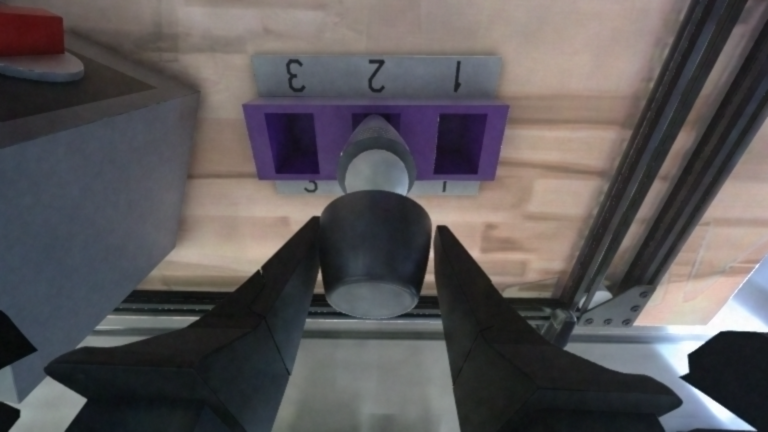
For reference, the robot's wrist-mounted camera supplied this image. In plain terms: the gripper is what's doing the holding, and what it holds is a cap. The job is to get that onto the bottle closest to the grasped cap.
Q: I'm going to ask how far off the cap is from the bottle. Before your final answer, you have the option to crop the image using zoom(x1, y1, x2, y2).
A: zoom(280, 160, 490, 370)
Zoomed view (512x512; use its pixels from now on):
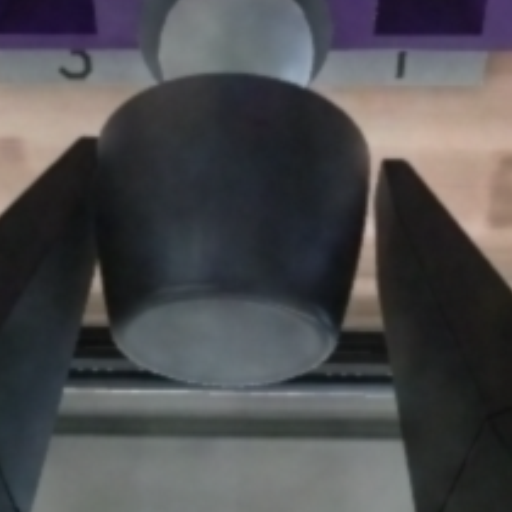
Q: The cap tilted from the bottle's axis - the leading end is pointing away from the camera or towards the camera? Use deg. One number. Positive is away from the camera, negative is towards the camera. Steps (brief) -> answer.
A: If it were straight, the cap would be seen about 33° from end-on
It's seen about 52° from end-on
Its rear end leans 52 - 33 = 19° away from the camera, so its leading end points towards the camera
=> -19
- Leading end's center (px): (233, 167)
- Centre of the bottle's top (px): (235, 87)
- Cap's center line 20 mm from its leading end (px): (226, 274)
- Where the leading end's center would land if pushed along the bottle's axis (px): (236, 88)
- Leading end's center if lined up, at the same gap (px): (232, 166)
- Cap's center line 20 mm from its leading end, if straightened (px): (230, 244)
